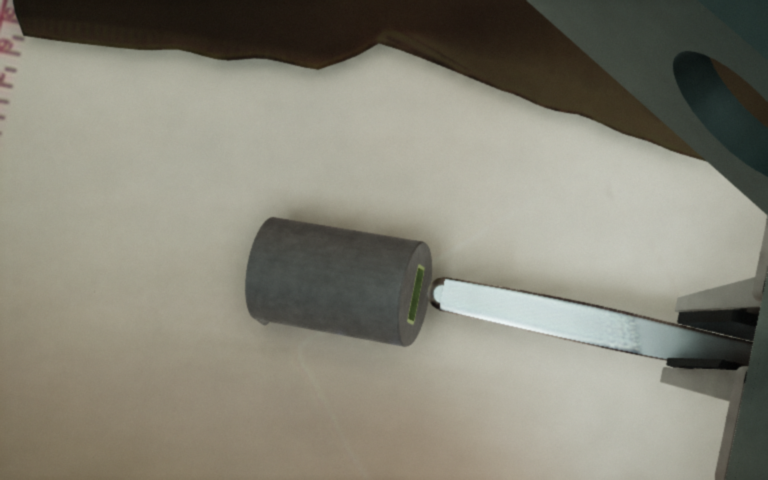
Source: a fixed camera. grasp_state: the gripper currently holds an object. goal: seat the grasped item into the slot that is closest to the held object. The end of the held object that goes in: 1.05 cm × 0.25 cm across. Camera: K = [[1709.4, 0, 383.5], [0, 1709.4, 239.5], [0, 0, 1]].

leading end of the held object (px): (427, 290)
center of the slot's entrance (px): (416, 294)
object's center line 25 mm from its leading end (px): (513, 307)
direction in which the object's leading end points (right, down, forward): [-0.94, -0.17, 0.30]
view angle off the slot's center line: 74 deg
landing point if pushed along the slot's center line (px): (418, 289)
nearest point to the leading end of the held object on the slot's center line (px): (424, 296)
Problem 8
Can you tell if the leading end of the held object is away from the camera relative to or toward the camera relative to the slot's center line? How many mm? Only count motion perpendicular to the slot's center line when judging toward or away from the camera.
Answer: 2 mm away
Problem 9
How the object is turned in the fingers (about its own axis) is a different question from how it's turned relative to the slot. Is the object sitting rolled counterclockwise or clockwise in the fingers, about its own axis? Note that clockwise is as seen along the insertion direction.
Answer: counterclockwise
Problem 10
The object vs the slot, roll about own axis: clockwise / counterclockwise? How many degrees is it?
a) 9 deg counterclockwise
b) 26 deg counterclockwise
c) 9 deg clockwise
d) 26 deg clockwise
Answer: a
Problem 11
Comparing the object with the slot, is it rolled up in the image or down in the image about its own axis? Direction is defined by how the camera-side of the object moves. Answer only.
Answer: down
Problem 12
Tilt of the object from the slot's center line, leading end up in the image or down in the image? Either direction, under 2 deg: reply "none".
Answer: none
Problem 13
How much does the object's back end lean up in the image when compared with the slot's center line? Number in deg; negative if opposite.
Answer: -1
